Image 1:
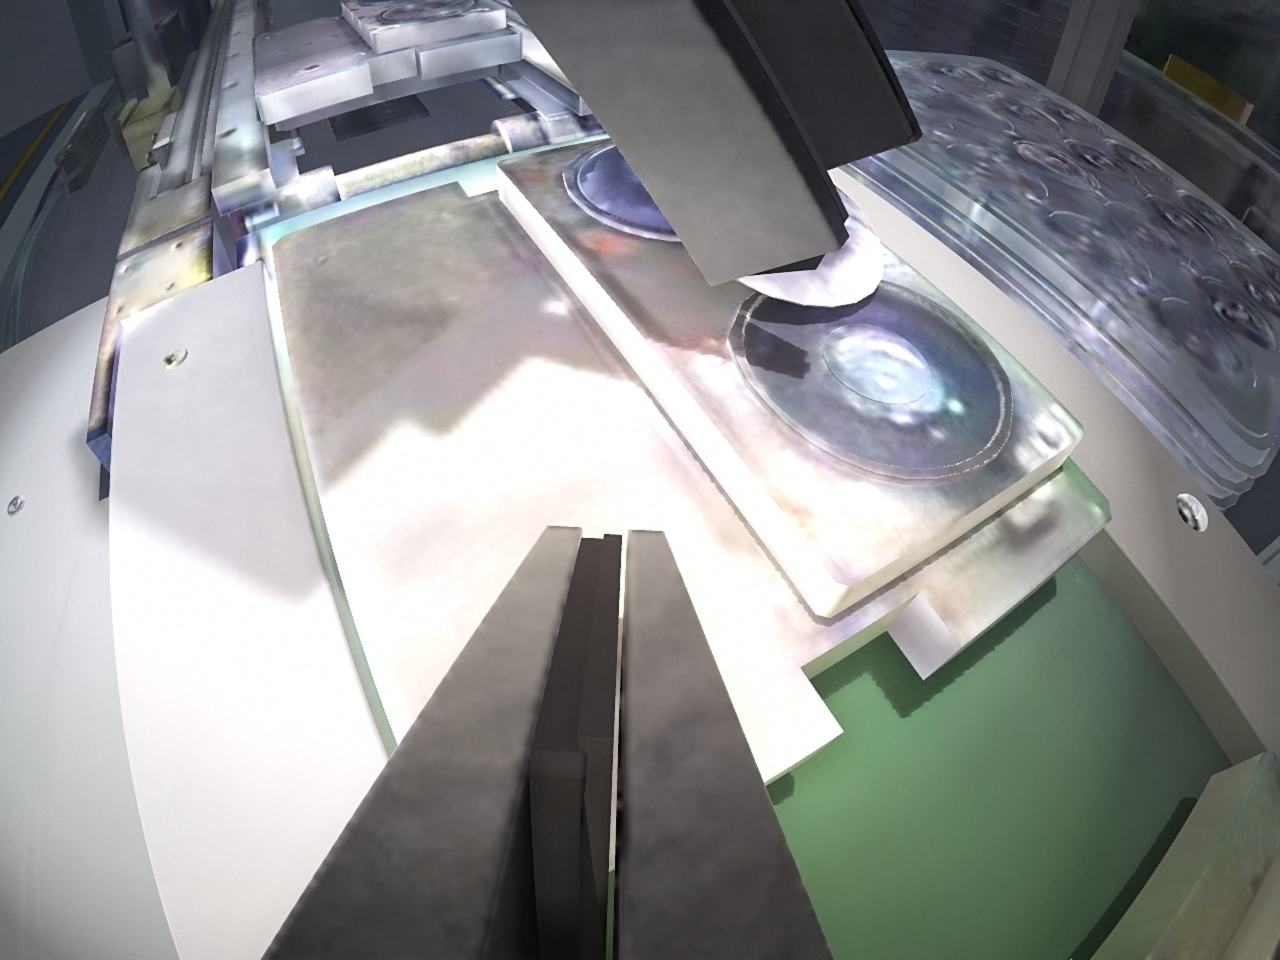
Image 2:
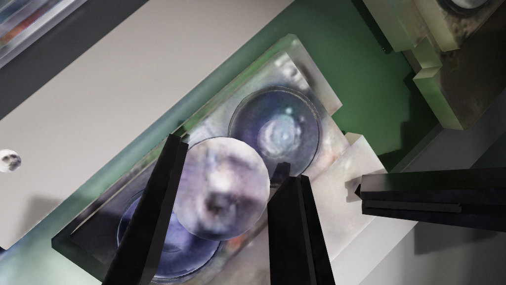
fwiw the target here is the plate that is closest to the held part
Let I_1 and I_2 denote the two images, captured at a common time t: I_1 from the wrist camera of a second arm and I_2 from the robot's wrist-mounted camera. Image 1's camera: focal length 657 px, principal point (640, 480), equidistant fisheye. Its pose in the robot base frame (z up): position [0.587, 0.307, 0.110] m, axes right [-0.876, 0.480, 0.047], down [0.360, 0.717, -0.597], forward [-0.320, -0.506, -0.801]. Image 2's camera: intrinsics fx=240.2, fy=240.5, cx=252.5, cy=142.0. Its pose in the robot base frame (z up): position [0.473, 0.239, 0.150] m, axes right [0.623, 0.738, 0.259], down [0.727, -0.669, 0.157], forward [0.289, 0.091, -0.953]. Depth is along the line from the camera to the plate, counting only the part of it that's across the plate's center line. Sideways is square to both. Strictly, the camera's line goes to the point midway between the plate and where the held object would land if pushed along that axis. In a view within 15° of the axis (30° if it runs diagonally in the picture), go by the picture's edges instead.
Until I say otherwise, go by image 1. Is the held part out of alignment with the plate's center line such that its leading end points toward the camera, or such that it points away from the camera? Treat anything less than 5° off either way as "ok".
Away
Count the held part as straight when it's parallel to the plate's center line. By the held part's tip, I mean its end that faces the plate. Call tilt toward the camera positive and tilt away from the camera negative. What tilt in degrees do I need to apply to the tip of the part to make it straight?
+7°
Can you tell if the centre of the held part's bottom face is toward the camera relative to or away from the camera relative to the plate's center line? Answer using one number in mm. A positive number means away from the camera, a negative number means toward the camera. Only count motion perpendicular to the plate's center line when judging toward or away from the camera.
3.1
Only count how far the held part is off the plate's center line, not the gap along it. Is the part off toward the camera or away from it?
away
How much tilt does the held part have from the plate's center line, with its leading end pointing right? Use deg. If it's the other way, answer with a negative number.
-13
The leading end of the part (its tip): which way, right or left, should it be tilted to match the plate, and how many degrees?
Right, 13°
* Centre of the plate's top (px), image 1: (759, 256)
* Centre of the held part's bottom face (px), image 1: (778, 217)
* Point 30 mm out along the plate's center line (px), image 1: (786, 112)
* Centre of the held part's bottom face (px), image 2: (223, 188)
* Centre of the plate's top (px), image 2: (227, 186)
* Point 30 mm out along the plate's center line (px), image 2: (241, 214)
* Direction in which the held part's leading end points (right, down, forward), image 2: [-0.37, 0.07, 0.93]
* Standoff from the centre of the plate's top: 7.7 mm
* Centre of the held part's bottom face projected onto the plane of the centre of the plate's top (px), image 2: (221, 182)
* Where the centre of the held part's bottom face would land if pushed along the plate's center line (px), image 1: (771, 250)
